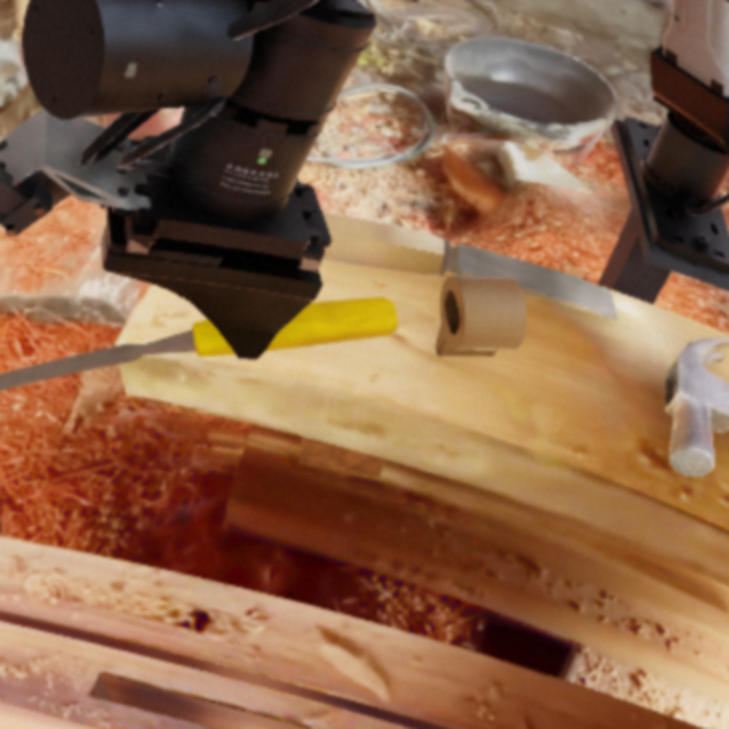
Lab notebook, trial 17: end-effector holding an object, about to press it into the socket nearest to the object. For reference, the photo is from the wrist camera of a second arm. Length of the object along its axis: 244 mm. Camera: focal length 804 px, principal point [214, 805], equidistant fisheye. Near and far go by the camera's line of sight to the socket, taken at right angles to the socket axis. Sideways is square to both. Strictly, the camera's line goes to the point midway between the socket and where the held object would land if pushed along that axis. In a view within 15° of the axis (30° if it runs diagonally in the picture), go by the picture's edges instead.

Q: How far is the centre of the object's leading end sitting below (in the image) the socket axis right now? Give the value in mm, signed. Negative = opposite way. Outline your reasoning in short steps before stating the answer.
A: Leading end at [396, 315], socket at [452, 312]
Gap along the axis ≈ 32.5 mm
Pushed straight in, it lands at [451, 315]
Its miss has a component of 3.1 px down in the image
Scale that way ≈ 1.68 px/mm
Offset = 3.1 / 1.68 = 1.8 mm
Answer: +1.8
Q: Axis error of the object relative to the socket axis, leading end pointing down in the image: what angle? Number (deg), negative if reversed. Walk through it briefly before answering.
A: Leading end at [396, 315]
50 mm back along its center line: [307, 324]
If it were straight, that would be at [307, 319]
The difference has a component of 5.1 px down in the image
At about 1.73 px/mm, that's 5.1 / 1.73 = 2.9 mm
Its tail end leans asin(2.9 / 50) = 3° that way, so its leading end points up in the image
Answer: -3
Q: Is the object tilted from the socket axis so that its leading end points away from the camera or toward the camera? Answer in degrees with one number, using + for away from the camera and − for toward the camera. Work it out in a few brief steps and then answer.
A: If it were straight, the object would be seen about 75° from end-on
It's seen about 78° from end-on
Its tail end leans 78 - 75 = 3° away from the camera, so its leading end points toward the camera
Answer: -3
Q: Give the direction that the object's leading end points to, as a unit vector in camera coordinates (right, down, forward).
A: [0.99, -0.14, -0.10]
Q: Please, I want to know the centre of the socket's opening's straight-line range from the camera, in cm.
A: 48.5 cm
